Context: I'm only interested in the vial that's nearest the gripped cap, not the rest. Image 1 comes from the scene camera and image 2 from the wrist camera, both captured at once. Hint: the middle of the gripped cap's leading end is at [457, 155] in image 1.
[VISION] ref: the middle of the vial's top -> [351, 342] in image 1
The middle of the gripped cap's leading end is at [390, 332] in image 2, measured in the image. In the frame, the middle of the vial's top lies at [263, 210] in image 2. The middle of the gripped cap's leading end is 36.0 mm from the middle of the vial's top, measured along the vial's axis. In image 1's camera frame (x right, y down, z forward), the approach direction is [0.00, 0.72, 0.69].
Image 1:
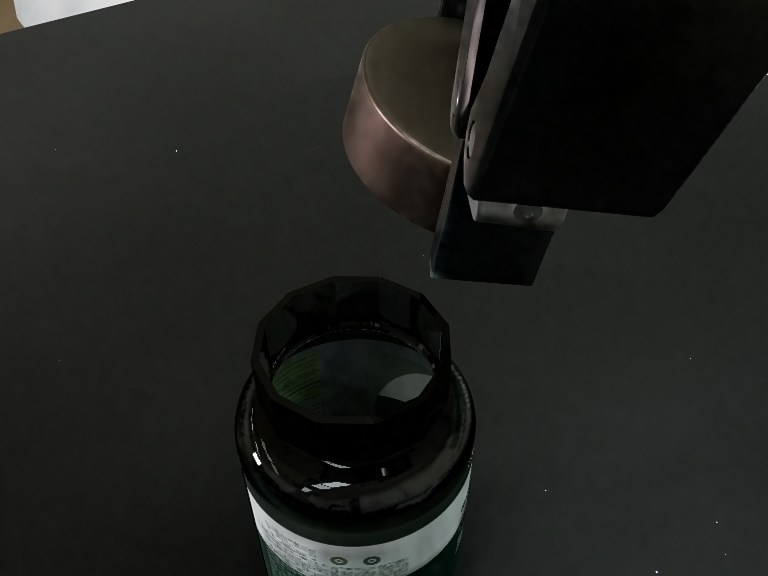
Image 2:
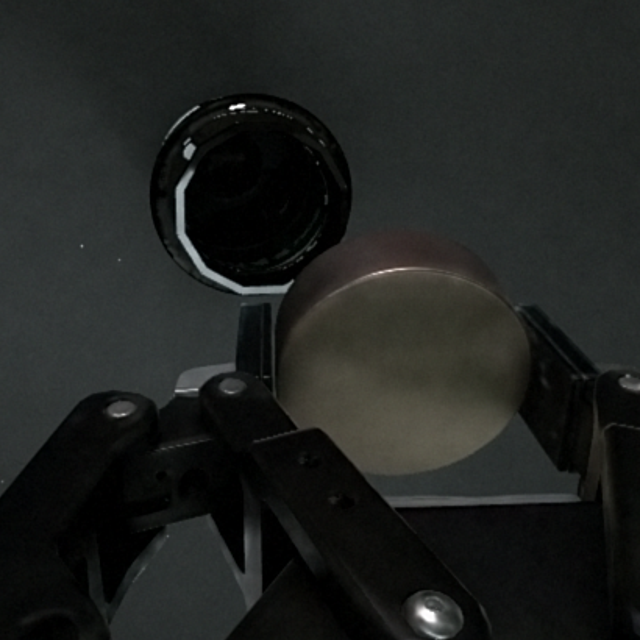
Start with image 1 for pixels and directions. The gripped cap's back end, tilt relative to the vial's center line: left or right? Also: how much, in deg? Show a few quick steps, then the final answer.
Leading end at [457, 155]
10 mm back along its center line: [472, 121]
If it were straight, that would be at [460, 117]
The difference has a component of 12.7 px right
At about 4.56 px/mm, that's 12.7 / 4.56 = 2.8 mm
Its back end leans asin(2.8 / 10) = 16° that way, so its leading end points left
So: Right, 16°

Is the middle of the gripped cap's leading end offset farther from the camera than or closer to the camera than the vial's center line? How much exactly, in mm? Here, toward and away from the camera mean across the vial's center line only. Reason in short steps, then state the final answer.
Leading end at [457, 155], vial at [351, 342]
Gap along the axis ≈ 36.0 mm
Pushed straight on, it lands at [448, 271]
Its miss has a component of 72.8 px farther from the camera
Scale that way ≈ 2.82 px/mm
Offset = 72.8 / 2.82 = 25.8 mm
So: Farther, 25.8 mm

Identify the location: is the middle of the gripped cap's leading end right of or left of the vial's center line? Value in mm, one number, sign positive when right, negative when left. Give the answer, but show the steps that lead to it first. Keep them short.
Leading end at [457, 155], vial at [351, 342]
Gap along the axis ≈ 36.0 mm
Pushed straight on, it lands at [448, 271]
Its miss has a component of 95.3 px right
Scale that way ≈ 3.99 px/mm
Offset = 95.3 / 3.99 = 23.9 mm
So: 23.9

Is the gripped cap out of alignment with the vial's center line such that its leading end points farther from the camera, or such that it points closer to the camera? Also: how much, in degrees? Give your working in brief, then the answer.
Leading end at [457, 155]
10 mm back along its center line: [472, 121]
If it were straight, that would be at [460, 117]
The difference has a component of 2.7 px closer to the camera
At about 2.41 px/mm, that's 2.7 / 2.41 = 1.1 mm
Its back end leans asin(1.1 / 10) = 6° that way, so its leading end points farther from the camera
So: Farther, 6°

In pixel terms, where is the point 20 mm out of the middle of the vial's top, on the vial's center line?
[348, 281]

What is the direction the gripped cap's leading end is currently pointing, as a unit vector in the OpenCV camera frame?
[-0.27, 0.61, 0.75]

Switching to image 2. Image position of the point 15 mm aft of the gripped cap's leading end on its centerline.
[401, 372]

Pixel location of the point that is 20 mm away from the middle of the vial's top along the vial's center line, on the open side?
[273, 222]

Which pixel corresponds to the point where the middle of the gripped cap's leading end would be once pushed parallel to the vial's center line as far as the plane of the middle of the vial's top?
[353, 292]

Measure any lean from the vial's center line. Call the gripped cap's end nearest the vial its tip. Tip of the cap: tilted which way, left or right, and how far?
7° to the right

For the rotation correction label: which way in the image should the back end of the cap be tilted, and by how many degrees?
Right, 7°

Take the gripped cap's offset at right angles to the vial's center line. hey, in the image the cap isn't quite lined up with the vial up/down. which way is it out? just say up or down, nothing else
down

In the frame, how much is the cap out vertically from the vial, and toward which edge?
24.1 mm, toward the bottom edge

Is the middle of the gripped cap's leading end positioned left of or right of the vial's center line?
Right
